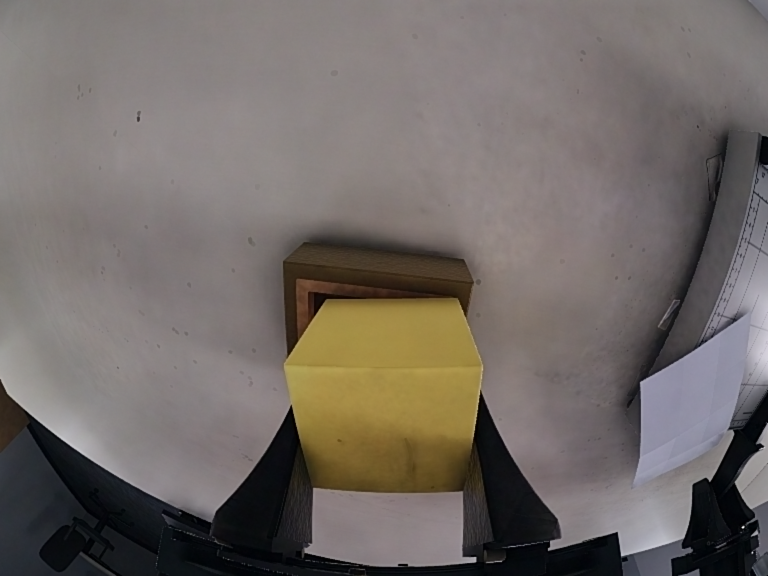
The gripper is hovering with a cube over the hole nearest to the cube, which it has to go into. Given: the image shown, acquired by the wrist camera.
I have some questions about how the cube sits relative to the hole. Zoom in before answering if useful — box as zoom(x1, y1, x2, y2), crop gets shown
zoom(260, 210, 590, 540)
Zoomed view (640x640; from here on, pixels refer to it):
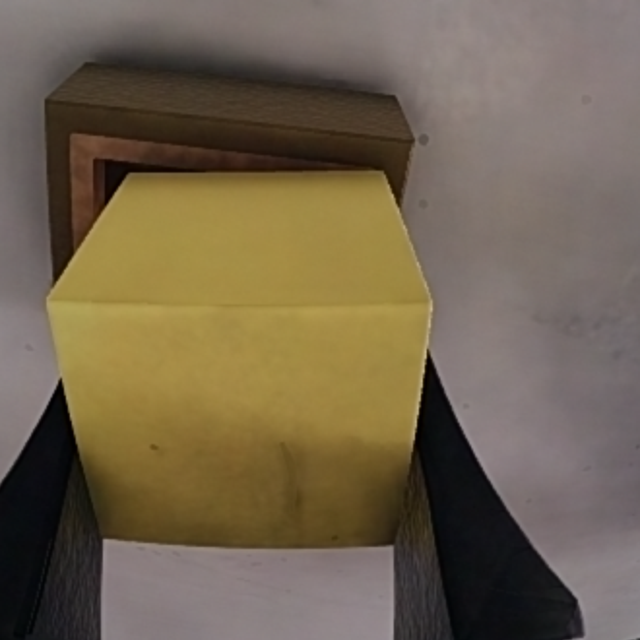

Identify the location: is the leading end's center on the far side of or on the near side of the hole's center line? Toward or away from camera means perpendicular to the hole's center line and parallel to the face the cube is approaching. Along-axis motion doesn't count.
Near side

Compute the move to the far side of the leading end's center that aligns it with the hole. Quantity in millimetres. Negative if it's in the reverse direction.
3.2

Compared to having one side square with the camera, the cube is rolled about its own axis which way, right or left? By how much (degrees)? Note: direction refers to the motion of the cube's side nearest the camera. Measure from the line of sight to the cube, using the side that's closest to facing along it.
Left, 5.6°

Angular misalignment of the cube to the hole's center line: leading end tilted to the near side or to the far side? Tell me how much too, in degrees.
Far side, 4.7°

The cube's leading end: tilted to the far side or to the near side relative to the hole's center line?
Far side

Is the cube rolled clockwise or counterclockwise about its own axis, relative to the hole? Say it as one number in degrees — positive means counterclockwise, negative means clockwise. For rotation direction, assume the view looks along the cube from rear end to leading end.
7.3

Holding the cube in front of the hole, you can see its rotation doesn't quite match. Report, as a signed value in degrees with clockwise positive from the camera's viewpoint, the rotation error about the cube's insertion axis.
-7.3 degrees

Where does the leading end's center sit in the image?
(257, 283)

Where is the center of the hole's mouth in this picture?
(210, 279)

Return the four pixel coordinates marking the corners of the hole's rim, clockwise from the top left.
(93, 157), (348, 187), (311, 378), (98, 351)

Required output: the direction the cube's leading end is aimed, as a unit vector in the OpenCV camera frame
[0.07, -0.31, 0.95]

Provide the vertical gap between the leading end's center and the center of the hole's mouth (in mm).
3.2 mm

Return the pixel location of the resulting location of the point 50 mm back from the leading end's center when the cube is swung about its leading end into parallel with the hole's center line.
(241, 432)

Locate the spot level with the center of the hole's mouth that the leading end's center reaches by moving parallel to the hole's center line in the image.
(258, 276)
